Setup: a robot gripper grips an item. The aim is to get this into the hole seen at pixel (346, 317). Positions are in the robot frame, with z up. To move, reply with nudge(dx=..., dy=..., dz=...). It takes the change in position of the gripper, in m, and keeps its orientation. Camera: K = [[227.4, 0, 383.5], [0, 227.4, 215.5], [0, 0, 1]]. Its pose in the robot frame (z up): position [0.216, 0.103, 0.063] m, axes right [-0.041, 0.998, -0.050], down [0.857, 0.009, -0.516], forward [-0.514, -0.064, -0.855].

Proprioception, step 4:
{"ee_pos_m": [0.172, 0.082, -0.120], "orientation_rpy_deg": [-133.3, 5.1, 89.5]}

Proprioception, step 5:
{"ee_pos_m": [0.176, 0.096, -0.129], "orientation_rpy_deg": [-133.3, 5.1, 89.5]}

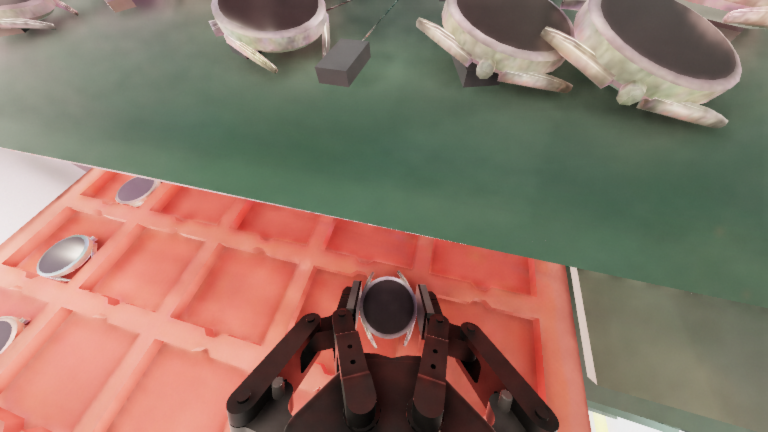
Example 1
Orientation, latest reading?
[-133.3, 5.1, 89.5]
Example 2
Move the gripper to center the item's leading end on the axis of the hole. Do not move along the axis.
nudge(dx=0.009, dy=-0.034, dz=0.000)
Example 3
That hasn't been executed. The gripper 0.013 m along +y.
nudge(dx=0.000, dy=0.013, dz=0.000)
